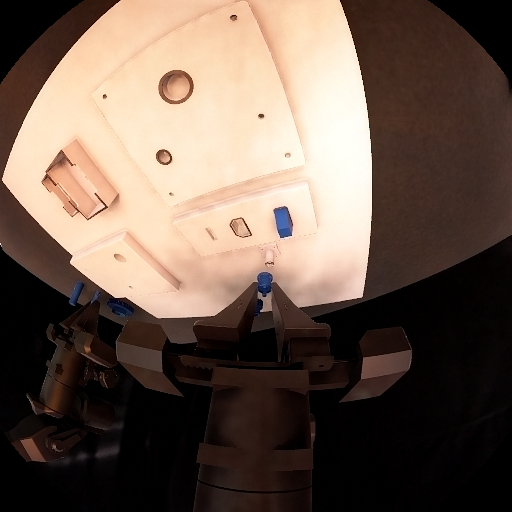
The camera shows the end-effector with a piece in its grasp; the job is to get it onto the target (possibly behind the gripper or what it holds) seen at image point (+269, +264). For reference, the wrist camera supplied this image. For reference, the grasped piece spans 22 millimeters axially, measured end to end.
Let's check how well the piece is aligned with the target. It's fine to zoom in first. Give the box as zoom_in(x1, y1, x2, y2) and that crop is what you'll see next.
zoom_in(210, 230, 310, 330)
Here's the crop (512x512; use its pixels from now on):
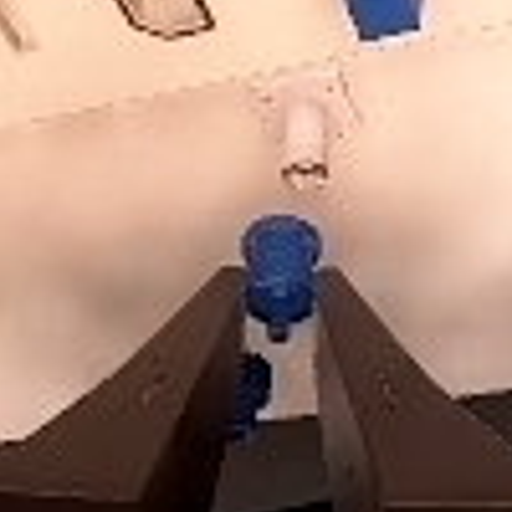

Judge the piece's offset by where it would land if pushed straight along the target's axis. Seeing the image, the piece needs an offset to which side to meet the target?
The right

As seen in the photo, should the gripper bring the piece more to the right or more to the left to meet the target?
It should bring it more to the right.

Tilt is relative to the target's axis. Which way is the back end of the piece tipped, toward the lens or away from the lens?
Toward the lens

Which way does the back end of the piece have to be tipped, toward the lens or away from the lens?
Away from the lens

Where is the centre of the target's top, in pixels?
(306, 177)

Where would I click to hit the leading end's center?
(281, 240)

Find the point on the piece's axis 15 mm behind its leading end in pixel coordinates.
(279, 306)

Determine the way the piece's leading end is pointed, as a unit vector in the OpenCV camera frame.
[0.06, -0.69, 0.72]

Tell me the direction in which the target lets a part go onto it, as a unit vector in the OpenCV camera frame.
[0.05, -0.78, 0.62]

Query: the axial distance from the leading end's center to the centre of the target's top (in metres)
0.011 m

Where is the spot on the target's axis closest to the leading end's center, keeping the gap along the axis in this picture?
(305, 228)

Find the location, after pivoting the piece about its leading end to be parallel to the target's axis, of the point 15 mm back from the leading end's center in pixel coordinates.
(279, 312)

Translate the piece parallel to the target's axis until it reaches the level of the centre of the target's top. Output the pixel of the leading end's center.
(283, 189)

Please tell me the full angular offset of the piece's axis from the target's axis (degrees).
8 deg
